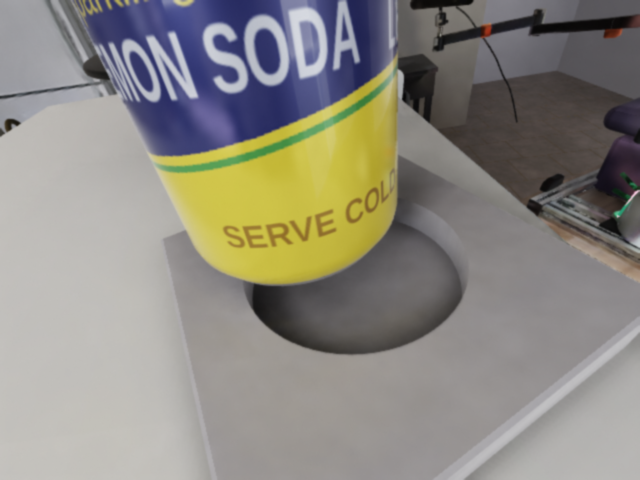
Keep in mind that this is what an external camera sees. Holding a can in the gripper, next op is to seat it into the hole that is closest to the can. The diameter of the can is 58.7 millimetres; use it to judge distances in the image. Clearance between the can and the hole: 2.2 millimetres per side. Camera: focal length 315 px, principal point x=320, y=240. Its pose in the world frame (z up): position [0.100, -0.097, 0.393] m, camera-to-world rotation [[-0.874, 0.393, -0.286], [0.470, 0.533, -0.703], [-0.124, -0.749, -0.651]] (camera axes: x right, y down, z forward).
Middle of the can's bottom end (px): x=298, y=227
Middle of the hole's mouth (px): x=350, y=253
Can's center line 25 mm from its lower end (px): x=280, y=149
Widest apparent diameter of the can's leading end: 171 px
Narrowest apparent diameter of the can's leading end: 98 px
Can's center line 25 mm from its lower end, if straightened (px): x=282, y=151
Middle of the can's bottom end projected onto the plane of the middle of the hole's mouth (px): x=300, y=237
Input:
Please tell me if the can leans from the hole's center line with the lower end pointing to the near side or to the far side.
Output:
Near side
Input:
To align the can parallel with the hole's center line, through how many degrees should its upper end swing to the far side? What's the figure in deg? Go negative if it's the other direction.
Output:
-3
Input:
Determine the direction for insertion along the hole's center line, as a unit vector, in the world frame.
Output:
[0.00, 0.00, -1.00]
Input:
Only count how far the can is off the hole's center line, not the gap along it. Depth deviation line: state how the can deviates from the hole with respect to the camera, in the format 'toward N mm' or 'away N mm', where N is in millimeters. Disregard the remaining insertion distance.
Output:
away 10 mm
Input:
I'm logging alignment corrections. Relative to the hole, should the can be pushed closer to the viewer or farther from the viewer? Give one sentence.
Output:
It should be pushed closer to the viewer.
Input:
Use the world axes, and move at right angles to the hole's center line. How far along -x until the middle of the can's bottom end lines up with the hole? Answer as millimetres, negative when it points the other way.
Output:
9
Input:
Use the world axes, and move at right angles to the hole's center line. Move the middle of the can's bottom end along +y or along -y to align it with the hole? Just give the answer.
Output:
+y
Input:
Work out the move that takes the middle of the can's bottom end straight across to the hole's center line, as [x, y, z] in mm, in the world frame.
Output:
[-8.9, 14.9, 0.0]
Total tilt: 4 degrees
